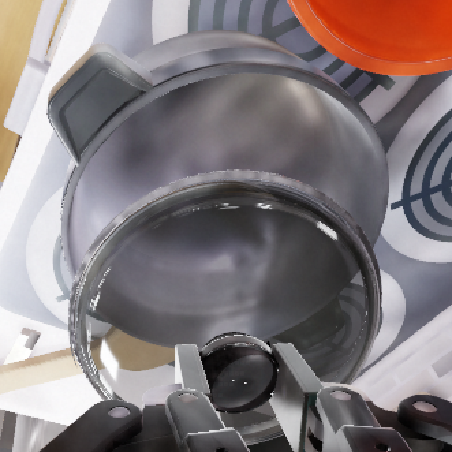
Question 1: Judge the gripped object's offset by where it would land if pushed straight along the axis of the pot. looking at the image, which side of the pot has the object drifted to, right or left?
left

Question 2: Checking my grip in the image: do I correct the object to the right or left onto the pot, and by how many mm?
Right, 8 mm

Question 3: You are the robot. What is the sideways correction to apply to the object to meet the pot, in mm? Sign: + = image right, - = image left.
+8 mm

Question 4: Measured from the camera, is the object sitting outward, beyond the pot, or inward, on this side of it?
Outward

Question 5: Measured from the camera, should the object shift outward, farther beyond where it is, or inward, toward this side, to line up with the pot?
Inward

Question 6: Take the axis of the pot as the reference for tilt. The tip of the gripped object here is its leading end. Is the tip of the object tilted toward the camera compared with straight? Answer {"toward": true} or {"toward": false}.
{"toward": false}

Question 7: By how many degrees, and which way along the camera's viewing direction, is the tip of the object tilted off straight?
13° away from the camera
